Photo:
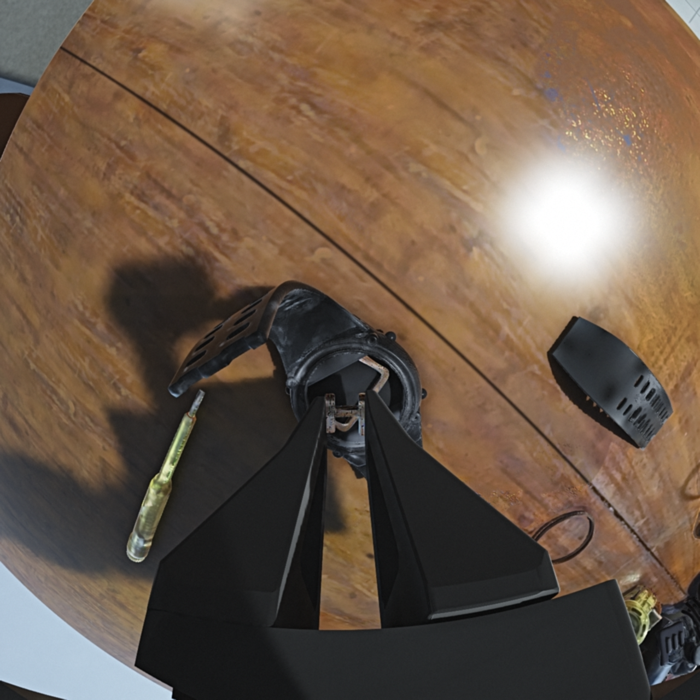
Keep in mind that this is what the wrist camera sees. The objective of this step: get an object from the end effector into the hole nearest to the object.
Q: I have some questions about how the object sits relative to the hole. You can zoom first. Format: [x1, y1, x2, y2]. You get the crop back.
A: [260, 310, 440, 490]
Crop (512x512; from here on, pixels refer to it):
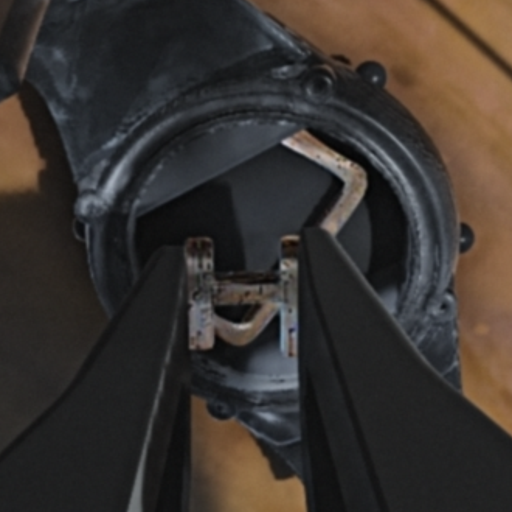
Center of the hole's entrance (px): (266, 260)
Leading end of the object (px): (246, 291)
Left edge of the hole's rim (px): (124, 231)
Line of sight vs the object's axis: 22°
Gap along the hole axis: 10 mm
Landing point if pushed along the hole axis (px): (253, 257)
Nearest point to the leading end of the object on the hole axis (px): (260, 294)

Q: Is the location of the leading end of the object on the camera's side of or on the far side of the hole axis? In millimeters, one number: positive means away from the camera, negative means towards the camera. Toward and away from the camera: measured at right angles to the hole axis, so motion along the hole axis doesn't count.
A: 0

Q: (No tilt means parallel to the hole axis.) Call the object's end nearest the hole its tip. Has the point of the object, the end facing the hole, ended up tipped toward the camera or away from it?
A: Away from it

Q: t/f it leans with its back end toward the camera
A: true
